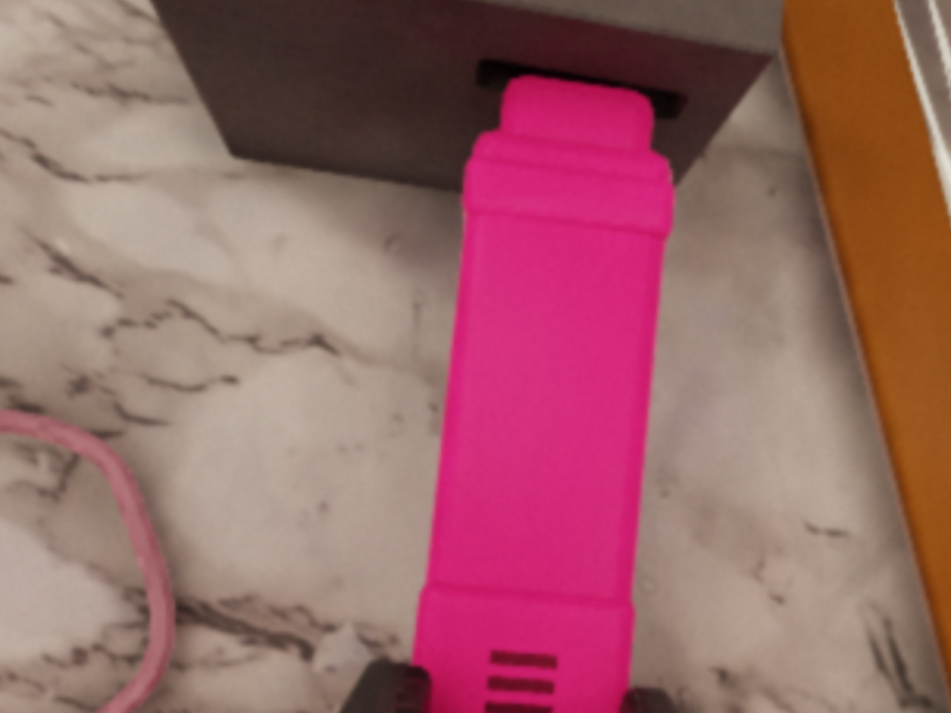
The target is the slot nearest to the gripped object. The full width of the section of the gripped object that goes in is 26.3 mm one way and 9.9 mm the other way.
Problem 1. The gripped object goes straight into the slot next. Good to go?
No. Twist the gripped object 3.9° clockwise, as seen from its tail end. Shift the gripped object 2 mm away from the viewer. Then guide it straight in.
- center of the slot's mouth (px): (581, 90)
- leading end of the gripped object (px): (580, 86)
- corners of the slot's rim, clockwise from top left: (478, 56), (691, 94), (675, 121), (474, 87)
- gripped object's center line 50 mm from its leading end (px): (541, 469)
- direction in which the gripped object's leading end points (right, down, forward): [0.09, -0.99, 0.10]
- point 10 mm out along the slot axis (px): (573, 165)
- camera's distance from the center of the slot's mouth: 16.9 cm

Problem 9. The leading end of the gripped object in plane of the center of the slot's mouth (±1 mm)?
yes
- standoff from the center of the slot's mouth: 0 mm
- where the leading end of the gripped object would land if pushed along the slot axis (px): (580, 85)
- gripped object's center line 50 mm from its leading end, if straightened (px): (538, 469)
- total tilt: 1.1°
